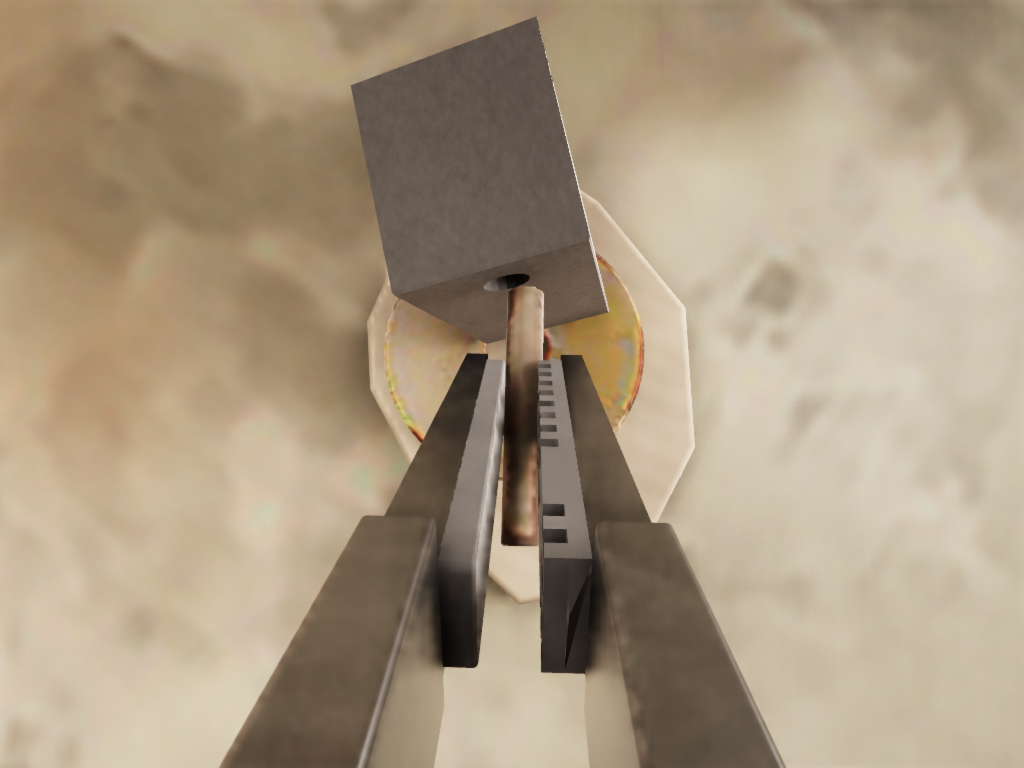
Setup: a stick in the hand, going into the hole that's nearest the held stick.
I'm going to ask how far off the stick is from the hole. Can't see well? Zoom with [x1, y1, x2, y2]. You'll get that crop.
[360, 200, 660, 500]
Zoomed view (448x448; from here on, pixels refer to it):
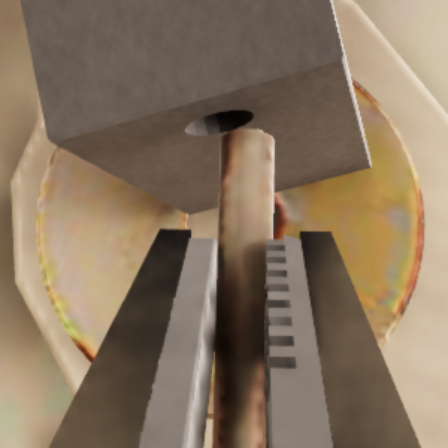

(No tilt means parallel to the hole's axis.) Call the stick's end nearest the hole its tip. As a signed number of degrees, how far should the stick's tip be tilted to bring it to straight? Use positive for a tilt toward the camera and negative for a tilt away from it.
+9°

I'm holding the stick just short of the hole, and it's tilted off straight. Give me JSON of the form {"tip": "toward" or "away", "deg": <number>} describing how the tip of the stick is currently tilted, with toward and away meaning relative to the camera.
{"tip": "away", "deg": 9}

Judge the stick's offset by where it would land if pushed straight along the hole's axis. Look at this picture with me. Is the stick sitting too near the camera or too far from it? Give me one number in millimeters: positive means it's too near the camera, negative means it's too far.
+2.8 mm

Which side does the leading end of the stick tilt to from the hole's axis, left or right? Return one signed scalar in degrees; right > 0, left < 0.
+13

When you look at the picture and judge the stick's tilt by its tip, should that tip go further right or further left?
The tip should go further left.

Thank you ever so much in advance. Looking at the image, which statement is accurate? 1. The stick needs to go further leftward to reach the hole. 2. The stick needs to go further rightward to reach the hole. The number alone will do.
1

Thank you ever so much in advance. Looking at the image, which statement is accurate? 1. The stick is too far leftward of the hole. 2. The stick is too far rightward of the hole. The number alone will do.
2
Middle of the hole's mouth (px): (219, 123)
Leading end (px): (247, 138)
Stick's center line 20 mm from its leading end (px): (244, 302)
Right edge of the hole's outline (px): (254, 115)
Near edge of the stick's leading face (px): (246, 126)
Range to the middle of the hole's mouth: 10.6 cm
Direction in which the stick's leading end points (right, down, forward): [0.02, -0.97, 0.25]
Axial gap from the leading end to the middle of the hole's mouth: 3.4 mm
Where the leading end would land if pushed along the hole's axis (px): (241, 111)
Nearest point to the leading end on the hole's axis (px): (225, 149)
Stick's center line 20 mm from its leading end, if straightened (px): (284, 301)
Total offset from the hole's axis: 4.0 mm
